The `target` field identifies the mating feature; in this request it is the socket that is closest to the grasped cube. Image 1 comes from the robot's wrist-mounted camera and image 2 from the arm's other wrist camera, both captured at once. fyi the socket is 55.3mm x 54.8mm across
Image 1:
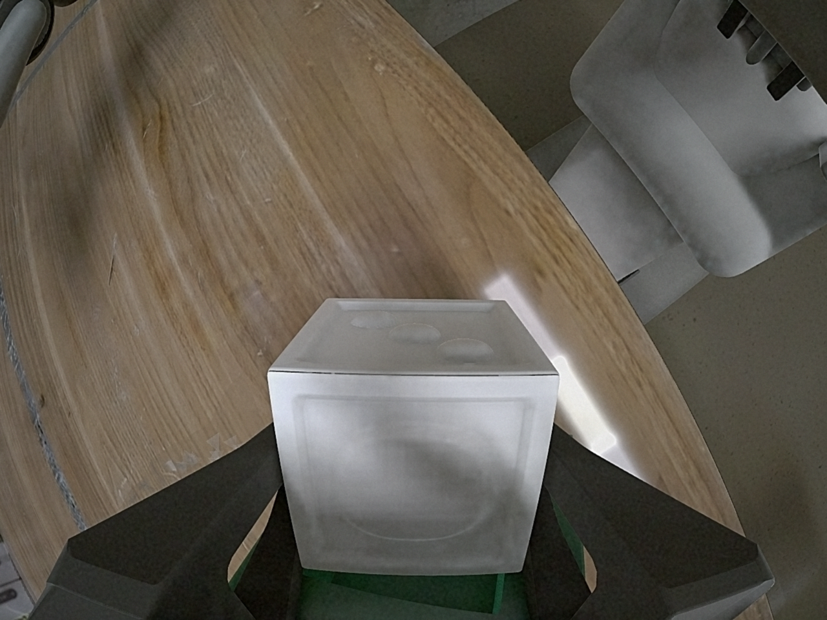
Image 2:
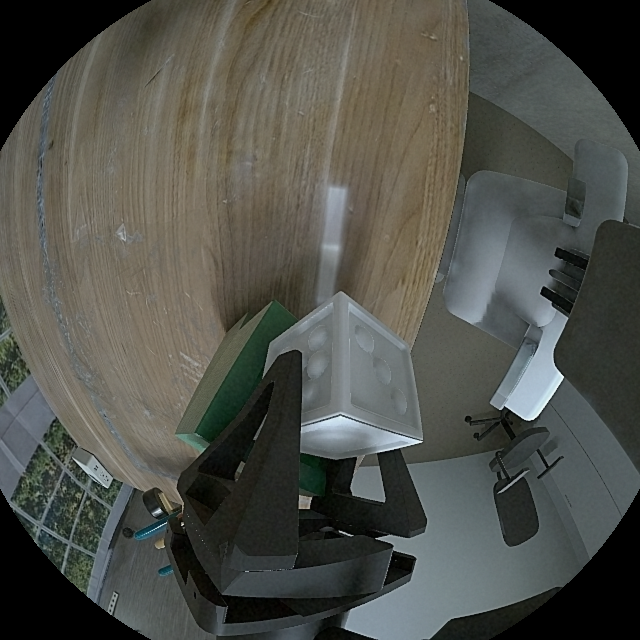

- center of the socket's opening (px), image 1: (415,521)
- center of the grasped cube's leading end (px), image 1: (413,505)
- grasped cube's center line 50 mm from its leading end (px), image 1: (414,340)
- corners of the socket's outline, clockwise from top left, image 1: (358,450), (514,472), (499,614), (290,570)
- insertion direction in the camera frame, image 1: [0.01, 0.94, 0.35]
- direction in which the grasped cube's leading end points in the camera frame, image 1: [-0.01, 0.96, 0.27]
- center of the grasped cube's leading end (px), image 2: (302,403)
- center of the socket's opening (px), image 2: (295,406)
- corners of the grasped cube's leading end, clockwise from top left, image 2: (269,342), (337,377), (335,460), (250,439)
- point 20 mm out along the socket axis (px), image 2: (319,399)
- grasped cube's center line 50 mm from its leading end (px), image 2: (379,372)
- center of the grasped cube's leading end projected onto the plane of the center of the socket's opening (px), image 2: (294,405)
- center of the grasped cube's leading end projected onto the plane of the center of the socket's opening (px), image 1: (413,521)

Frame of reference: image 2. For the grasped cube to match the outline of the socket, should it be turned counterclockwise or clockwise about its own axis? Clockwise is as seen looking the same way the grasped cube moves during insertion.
clockwise

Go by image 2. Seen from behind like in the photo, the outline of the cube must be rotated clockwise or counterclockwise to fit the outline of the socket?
clockwise

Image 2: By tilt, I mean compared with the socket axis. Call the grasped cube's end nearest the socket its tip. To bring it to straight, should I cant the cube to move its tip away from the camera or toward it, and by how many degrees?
Tip away from the camera, 3.0°

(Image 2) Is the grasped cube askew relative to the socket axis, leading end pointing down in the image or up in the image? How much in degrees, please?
down, 3.8 degrees

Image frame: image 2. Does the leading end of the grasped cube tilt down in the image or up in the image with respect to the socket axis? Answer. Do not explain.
down

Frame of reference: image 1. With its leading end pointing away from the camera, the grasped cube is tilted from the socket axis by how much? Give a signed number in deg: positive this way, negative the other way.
-4.8

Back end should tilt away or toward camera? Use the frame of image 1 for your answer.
toward
